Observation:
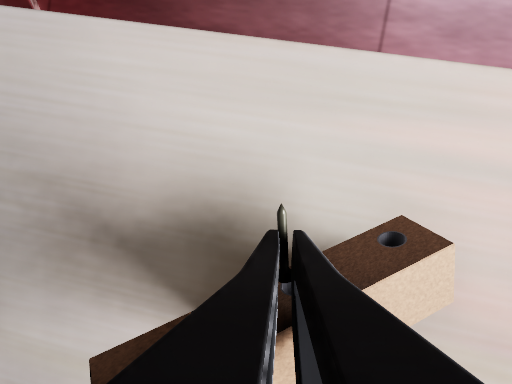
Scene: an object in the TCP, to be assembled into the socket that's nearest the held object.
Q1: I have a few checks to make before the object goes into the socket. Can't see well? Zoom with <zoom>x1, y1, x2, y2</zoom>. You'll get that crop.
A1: <zoom>180, 190, 340, 350</zoom>
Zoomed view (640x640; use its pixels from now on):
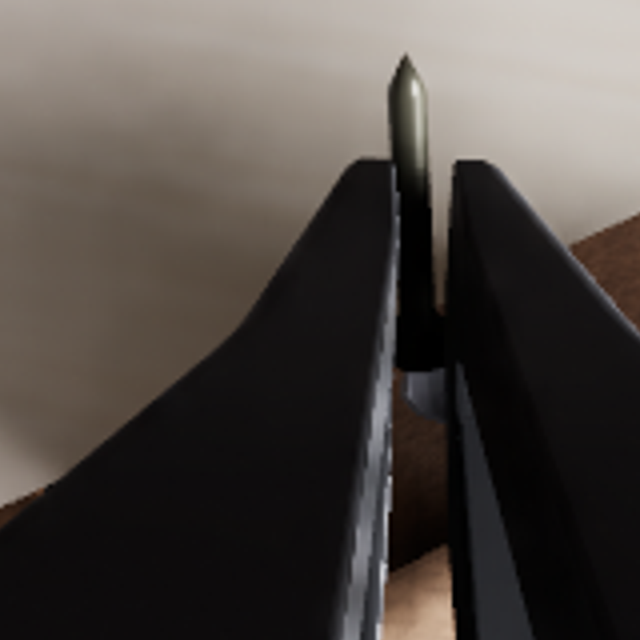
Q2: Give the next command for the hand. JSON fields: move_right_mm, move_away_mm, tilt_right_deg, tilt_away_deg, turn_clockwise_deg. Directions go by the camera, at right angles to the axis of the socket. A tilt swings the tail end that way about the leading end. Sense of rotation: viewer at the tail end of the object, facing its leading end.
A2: {"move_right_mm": 2.8, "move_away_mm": 3.5, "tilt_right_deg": -7, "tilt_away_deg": 2, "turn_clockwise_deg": 0}
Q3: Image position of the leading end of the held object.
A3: [418, 346]
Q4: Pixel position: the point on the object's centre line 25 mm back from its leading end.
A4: [405, 59]
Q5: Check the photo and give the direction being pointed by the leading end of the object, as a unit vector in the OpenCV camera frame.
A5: [0.07, 0.88, 0.47]
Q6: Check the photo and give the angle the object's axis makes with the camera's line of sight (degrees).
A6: 50°
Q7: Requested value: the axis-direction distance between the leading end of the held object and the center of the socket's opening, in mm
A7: 7 mm
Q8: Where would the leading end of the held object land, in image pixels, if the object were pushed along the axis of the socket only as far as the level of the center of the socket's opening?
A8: [433, 417]
